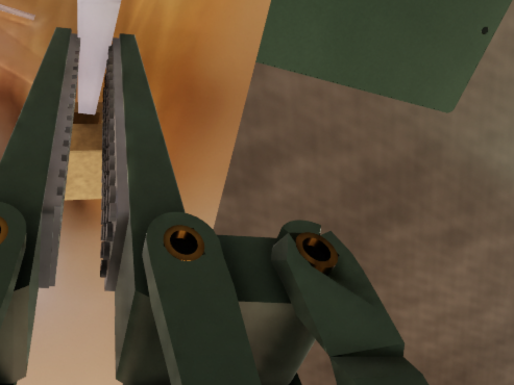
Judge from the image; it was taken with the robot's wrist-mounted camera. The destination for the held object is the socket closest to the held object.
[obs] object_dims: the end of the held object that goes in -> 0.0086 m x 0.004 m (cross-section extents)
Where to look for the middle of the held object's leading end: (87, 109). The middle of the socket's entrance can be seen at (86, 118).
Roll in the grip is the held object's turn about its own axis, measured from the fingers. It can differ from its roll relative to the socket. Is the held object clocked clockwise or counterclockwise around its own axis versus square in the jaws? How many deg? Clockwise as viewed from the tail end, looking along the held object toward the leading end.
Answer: 5.1 degrees clockwise
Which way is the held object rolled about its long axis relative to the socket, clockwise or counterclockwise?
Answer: Clockwise
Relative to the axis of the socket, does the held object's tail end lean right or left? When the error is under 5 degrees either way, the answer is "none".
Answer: none
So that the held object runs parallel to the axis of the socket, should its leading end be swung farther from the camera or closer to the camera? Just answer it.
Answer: Closer
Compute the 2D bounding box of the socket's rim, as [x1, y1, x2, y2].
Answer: [72, 112, 101, 124]
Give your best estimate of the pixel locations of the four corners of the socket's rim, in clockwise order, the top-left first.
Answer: (72, 112), (99, 112), (101, 124), (72, 124)
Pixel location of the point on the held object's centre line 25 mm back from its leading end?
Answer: (91, 66)
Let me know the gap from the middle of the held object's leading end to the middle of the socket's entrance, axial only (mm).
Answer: 4.7
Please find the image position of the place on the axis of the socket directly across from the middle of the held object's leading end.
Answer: (87, 109)
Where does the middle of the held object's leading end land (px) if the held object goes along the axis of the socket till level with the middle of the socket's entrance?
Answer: (86, 118)
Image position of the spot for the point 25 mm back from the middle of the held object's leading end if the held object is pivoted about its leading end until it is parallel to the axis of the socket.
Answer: (93, 56)
